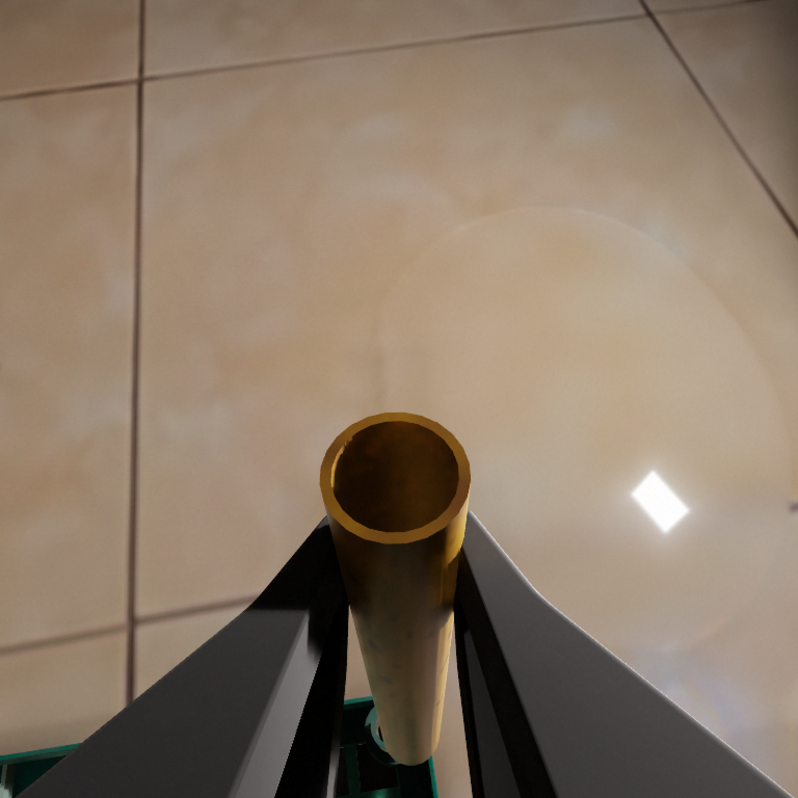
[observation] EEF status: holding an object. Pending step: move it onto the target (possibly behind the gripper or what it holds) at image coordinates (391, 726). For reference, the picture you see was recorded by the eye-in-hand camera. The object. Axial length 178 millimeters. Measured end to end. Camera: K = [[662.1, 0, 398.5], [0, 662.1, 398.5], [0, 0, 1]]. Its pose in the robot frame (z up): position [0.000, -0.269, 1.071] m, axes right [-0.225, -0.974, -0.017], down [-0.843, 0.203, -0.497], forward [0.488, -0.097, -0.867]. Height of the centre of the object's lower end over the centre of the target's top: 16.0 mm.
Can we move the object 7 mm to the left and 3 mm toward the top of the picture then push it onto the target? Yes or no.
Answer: No. Tilt the object's rear end 7 deg toward the bottom of the picture, pivoting on its lower end. Then make that move, and slide it straight on.
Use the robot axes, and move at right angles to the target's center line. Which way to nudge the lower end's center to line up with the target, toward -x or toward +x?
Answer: +x
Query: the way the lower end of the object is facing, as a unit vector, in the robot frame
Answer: [-0.12, 0.02, -0.99]
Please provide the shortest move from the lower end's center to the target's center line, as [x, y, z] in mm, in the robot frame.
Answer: [4.7, 6.2, 0.0]
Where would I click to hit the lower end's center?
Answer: [410, 733]
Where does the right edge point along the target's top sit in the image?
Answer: [413, 726]
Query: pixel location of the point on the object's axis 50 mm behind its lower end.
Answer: [408, 700]
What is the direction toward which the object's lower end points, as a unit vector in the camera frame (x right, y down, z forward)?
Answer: [0.03, 0.59, 0.80]
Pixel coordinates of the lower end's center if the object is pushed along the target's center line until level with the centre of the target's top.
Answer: [410, 736]
